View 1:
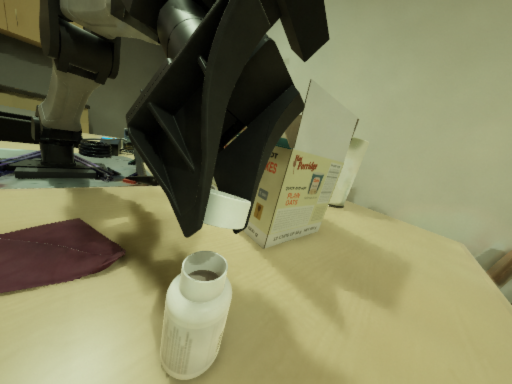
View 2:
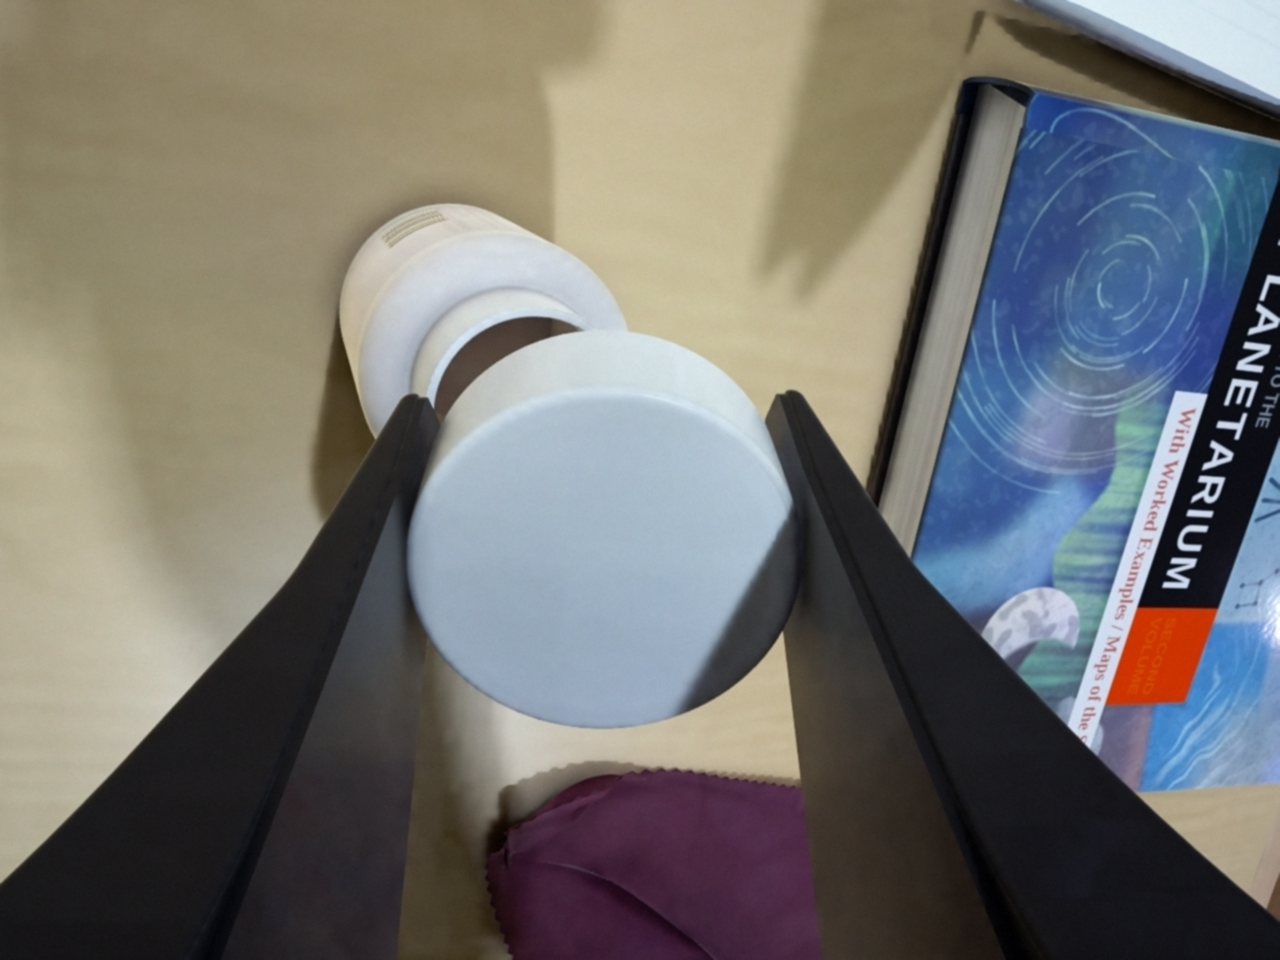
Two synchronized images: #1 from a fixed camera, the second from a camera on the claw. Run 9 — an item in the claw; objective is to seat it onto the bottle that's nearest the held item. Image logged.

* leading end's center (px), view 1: x=213, y=218
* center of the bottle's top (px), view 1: x=205, y=264
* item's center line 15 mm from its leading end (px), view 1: x=220, y=197
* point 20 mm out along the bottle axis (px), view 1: x=210, y=242
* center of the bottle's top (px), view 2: x=531, y=413
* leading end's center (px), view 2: x=604, y=498
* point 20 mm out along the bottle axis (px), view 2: x=562, y=451
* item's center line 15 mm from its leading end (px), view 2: x=605, y=558
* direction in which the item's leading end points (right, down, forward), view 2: [-0.04, -0.44, 0.90]
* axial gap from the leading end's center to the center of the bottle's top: 39.7 mm
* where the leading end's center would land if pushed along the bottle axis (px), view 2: x=534, y=413
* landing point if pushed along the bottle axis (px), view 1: x=205, y=264
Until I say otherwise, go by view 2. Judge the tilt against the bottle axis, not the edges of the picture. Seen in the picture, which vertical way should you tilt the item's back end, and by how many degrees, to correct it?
Up, 6.0°
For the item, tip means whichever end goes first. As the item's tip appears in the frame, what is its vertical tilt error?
Tip tilted up
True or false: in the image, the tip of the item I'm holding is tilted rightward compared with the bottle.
True
